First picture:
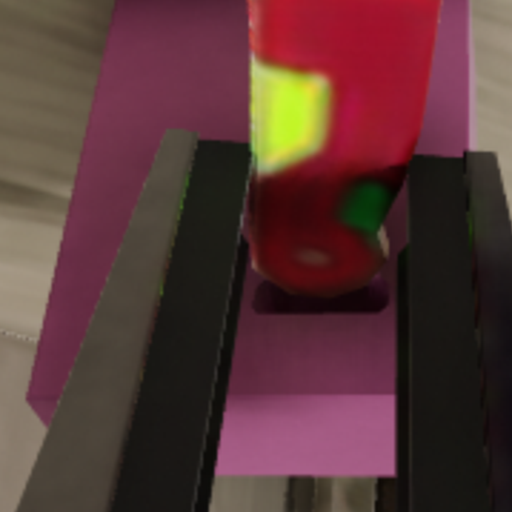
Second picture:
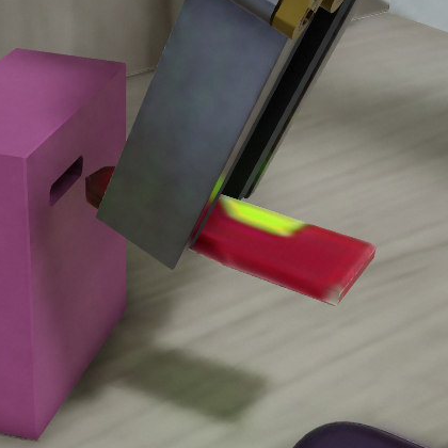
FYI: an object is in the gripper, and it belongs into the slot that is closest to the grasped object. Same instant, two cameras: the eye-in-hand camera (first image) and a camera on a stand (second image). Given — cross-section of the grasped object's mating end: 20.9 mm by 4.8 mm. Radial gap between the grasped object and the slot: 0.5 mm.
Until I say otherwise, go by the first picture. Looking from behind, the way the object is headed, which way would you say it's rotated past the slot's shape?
Counterclockwise.
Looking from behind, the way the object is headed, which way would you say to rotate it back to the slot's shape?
Clockwise.
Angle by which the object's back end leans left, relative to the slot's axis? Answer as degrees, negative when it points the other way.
-11
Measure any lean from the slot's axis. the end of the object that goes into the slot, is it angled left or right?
left
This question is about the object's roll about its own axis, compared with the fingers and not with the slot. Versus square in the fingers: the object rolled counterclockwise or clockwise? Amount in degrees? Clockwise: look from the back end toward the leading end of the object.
counterclockwise, 2°
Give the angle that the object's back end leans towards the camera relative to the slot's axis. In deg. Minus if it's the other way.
-2
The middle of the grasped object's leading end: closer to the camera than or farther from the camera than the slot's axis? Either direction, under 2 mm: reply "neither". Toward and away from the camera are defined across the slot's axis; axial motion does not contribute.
neither
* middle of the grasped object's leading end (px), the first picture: x=315, y=287
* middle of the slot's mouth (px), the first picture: x=321, y=296
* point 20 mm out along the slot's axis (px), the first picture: x=303, y=234
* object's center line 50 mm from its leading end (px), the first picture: x=334, y=75
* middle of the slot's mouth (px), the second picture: x=66, y=180
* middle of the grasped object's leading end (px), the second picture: x=90, y=178
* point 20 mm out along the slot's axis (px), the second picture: x=142, y=192
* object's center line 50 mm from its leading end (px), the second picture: x=273, y=243
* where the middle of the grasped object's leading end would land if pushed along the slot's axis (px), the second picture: x=66, y=174
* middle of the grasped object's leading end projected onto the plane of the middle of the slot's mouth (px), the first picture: x=320, y=306
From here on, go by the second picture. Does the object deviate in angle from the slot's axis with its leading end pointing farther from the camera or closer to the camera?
farther
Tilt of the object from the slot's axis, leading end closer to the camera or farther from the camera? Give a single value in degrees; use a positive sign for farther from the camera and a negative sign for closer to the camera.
6
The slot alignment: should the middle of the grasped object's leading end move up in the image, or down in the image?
down
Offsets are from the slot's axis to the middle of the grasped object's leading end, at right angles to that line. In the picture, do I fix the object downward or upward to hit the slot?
Fix it downward in the picture.
